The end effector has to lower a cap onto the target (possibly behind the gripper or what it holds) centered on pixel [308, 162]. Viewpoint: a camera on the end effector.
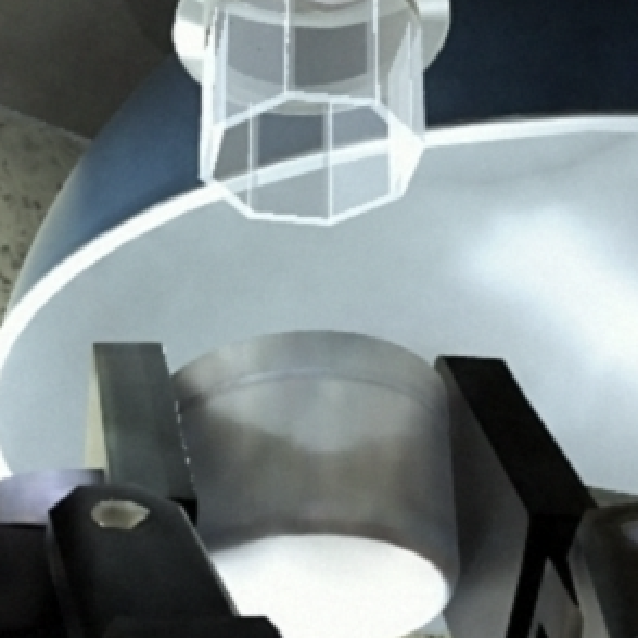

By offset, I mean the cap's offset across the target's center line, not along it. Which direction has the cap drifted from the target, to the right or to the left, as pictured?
It has drifted to the left.
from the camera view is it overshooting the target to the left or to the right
to the left
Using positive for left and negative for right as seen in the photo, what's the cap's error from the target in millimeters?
+1.3 mm
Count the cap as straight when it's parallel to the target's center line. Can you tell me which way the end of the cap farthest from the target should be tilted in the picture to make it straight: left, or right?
Left
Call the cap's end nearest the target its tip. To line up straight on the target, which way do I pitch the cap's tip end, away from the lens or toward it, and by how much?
Toward the lens, 5°
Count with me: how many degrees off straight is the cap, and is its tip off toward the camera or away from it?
5 degrees, away from the camera.
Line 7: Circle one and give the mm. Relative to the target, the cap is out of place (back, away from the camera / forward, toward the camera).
Forward, toward the camera, 4.1 mm
